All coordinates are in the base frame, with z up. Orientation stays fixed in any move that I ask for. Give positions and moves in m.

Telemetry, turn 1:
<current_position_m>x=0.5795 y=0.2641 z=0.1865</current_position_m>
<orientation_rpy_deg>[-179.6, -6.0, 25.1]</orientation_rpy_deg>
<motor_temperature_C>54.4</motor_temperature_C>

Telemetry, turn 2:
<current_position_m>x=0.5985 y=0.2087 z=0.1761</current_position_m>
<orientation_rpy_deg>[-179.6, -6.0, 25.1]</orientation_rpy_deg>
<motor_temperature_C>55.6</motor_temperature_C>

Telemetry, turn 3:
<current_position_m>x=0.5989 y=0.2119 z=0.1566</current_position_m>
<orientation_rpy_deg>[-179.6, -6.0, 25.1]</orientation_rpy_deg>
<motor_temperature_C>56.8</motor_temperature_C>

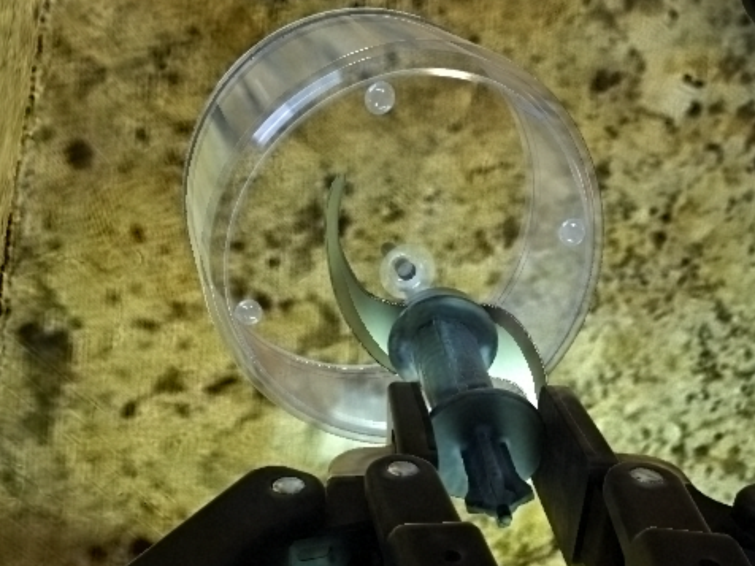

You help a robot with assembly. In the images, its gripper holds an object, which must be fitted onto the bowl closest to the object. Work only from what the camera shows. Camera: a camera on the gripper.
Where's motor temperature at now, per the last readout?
56.8 C
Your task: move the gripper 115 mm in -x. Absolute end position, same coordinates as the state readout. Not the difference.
x=0.4839 y=0.2119 z=0.1566
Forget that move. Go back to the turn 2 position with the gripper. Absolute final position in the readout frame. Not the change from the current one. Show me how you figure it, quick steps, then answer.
Now at x=0.5989 y=0.2119 z=0.1566
Move by x=-0.0004 y=-0.0032 z=0.0195
x: 0.5989 - 0.0004 = 0.5985
y: 0.2119 - 0.0032 = 0.2087
z: 0.1566 + 0.0195 = 0.1761
Final answer: x=0.5985 y=0.2087 z=0.1761
